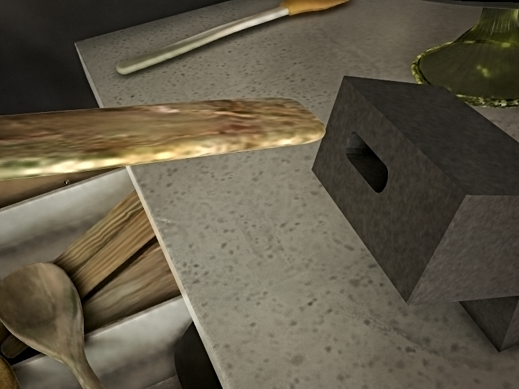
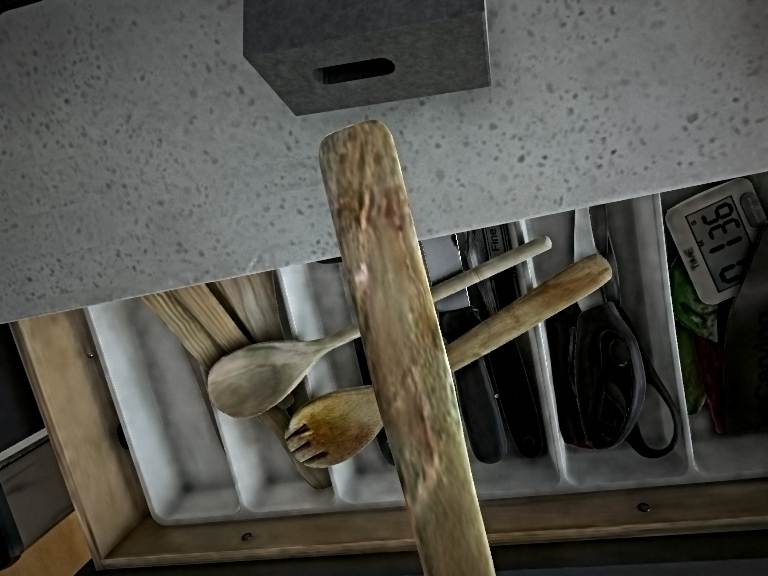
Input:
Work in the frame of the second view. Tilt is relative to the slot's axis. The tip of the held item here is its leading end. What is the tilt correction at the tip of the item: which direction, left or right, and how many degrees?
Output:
Right, 12°
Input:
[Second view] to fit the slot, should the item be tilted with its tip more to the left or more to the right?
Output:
right
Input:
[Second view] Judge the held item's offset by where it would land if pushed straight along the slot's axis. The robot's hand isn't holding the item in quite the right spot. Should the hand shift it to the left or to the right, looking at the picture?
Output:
It should shift it to the right.
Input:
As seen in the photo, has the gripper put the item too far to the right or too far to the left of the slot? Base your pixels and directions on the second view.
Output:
It has put it too far to the left.
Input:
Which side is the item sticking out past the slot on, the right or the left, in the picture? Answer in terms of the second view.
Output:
left
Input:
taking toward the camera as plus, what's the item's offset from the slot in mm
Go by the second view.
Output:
+19.2 mm
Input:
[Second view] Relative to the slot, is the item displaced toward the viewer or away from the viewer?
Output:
Toward the viewer
